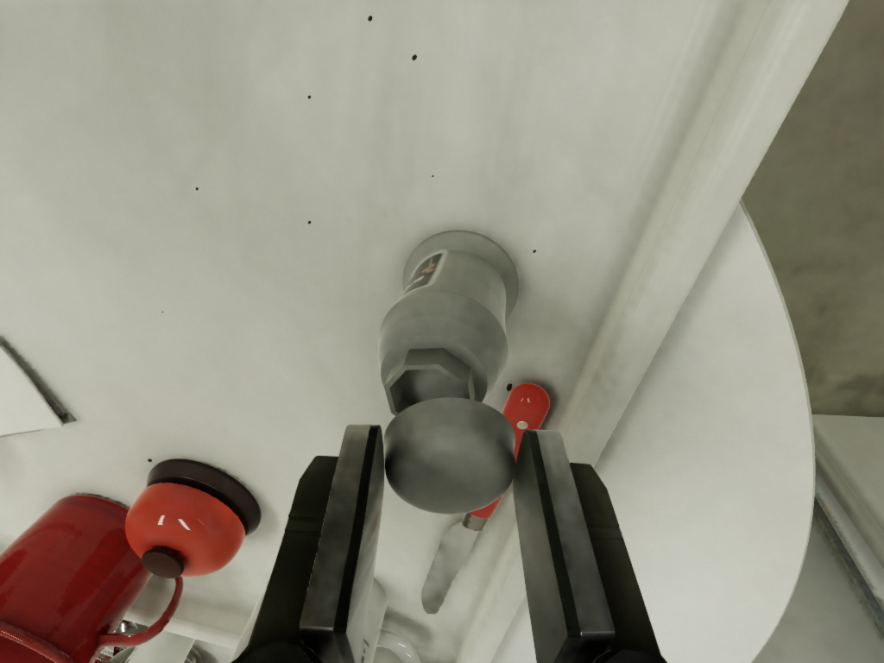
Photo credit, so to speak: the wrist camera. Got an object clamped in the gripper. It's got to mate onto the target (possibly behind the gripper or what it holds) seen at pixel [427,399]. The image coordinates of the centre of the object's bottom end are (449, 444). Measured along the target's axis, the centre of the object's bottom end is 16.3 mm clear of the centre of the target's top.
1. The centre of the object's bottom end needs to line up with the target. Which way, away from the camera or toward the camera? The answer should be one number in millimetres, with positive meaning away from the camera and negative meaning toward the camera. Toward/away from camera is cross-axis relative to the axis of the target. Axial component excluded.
+3
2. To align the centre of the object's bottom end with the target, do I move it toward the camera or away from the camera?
away
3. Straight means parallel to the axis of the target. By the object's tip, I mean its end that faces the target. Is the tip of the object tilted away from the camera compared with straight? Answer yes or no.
no
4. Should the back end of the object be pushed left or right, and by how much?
Left, 9.7°
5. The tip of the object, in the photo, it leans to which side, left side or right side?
left
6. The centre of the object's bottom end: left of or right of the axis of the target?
right
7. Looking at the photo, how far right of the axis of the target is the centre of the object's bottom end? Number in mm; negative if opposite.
+8
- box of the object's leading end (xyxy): [383, 397, 515, 483]
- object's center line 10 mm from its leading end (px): (450, 482)
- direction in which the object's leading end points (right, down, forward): [0.00, -0.60, 0.80]
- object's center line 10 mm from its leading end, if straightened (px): (442, 479)
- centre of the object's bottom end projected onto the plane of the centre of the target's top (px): (458, 397)
